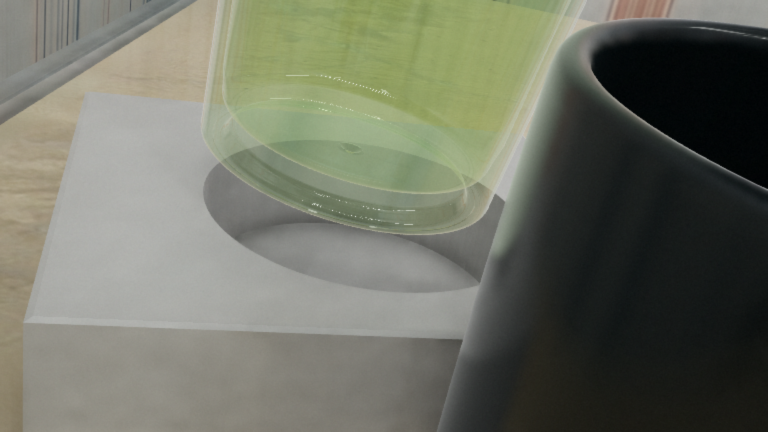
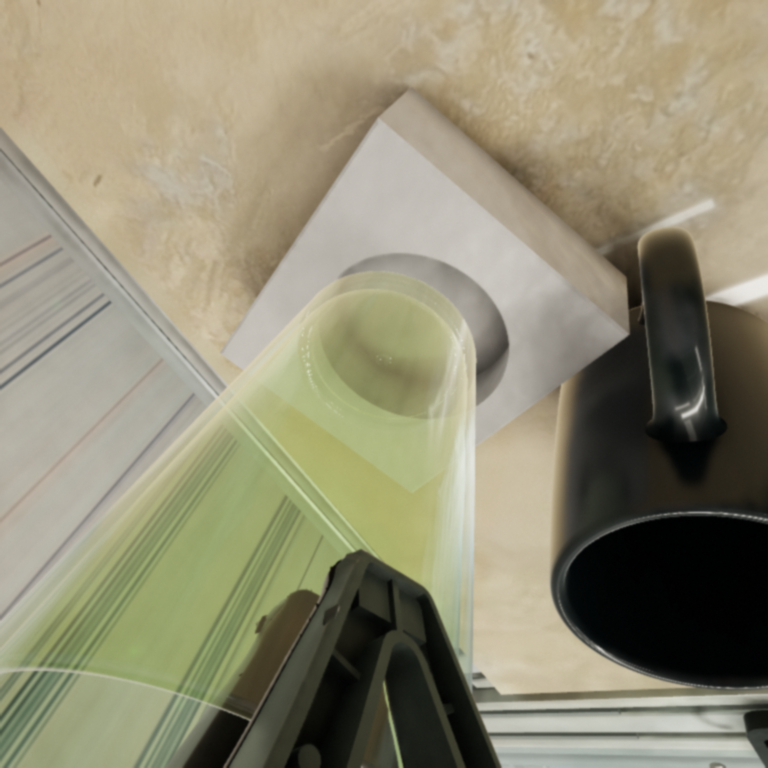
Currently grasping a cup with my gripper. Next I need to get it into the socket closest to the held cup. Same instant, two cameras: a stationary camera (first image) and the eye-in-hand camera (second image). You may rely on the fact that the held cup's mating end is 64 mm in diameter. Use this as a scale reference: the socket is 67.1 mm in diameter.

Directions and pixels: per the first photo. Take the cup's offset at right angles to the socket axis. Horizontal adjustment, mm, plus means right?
5.8 mm
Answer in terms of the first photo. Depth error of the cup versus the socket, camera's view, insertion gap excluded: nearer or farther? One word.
farther
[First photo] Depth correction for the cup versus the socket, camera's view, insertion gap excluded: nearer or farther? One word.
nearer
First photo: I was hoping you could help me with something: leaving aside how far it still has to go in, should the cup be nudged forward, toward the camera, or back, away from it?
forward
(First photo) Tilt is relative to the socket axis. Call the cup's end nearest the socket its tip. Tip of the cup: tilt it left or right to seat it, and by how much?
Right by 6°
